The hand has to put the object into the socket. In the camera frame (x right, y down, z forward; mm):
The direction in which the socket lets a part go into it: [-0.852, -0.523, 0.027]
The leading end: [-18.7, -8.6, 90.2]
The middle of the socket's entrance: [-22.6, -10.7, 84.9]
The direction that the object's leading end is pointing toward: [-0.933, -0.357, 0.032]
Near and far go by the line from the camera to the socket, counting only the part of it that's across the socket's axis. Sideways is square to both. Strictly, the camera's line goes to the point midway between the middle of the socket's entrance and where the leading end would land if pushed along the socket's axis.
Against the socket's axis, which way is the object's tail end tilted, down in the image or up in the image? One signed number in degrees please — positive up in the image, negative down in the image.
11
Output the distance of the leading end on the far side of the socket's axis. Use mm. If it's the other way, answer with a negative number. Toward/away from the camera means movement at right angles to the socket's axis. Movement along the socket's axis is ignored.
5.5
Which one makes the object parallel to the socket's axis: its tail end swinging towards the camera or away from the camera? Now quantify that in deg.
1° away
